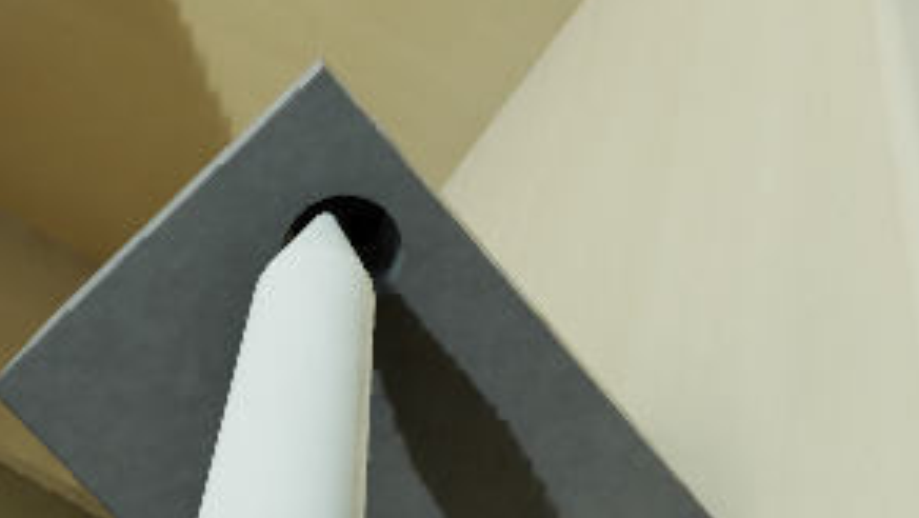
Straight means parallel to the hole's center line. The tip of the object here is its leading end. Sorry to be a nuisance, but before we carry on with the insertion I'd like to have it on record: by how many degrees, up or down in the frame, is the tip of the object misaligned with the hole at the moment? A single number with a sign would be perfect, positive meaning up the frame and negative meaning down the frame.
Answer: +12°

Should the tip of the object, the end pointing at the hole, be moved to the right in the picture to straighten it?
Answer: No

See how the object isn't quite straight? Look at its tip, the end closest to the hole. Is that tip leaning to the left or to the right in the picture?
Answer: Right

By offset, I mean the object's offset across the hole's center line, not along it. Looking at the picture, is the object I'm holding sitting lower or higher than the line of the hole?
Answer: higher

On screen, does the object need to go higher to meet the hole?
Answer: No

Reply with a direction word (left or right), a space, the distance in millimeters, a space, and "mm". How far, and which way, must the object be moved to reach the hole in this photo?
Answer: right 2 mm
